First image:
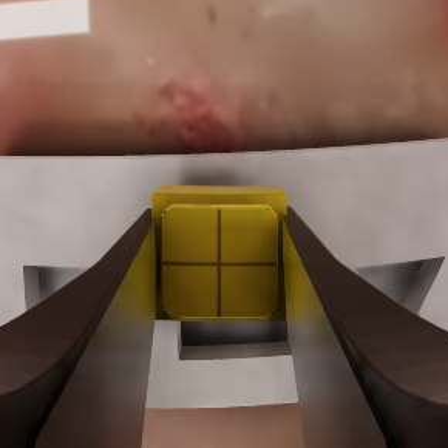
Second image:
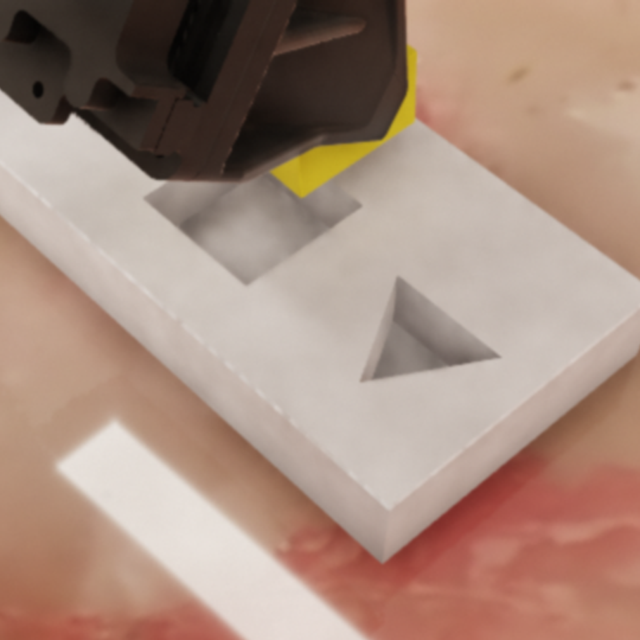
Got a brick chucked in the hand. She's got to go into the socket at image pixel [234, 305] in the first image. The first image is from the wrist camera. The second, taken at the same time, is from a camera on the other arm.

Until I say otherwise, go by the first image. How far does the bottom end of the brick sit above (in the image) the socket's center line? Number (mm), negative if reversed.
19.2
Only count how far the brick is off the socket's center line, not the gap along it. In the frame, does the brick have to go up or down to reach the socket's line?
It has to go down in the frame.
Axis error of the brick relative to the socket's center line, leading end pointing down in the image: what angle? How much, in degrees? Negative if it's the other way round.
-4
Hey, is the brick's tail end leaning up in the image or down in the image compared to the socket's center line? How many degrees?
4° down
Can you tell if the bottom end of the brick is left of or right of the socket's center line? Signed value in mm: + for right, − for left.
-4.0
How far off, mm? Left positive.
4.0 mm
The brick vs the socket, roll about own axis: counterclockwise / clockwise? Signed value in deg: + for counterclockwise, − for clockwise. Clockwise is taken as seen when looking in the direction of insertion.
-3
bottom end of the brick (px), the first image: [220, 244]
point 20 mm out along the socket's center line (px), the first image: [236, 322]
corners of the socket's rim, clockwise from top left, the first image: [172, 251], [290, 245], [294, 354], [178, 360]
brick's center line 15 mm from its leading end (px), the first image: [219, 255]
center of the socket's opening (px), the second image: [252, 201]
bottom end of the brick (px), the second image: [310, 119]
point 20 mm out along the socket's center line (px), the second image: [251, 130]
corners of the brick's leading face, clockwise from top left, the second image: [205, 117], [317, 46], [415, 121], [301, 199]
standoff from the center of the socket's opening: 8.7 mm
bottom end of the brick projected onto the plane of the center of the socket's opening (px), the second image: [309, 150]
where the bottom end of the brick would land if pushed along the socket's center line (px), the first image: [219, 240]
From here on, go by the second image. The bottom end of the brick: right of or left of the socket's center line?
right
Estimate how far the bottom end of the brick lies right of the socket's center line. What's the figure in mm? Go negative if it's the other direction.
12.1
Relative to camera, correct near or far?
Near
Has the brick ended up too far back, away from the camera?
Yes
